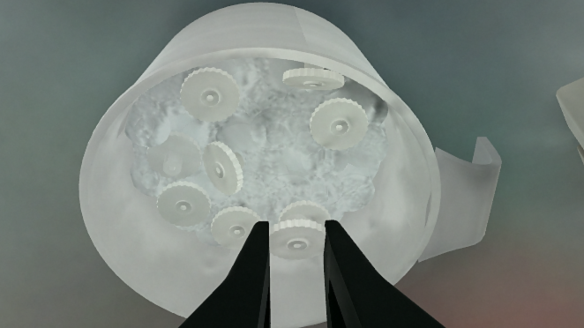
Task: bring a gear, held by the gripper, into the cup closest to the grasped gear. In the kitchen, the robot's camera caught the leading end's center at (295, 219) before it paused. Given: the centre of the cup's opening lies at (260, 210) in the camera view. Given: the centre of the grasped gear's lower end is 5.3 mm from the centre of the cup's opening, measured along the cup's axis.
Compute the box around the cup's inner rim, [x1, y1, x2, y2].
[89, 59, 429, 325]
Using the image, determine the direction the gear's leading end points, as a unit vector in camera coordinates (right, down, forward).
[-0.01, -0.77, 0.64]
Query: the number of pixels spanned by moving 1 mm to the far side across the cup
3.0
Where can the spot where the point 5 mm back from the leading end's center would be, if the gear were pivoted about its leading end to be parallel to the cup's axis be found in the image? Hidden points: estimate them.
(296, 232)
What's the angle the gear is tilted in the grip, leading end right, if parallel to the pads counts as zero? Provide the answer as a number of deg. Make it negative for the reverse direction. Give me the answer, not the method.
-0.1
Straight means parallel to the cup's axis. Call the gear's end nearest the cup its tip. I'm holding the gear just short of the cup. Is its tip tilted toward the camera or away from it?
Toward the camera.
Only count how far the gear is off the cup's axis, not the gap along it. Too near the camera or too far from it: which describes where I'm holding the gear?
Too near the camera.
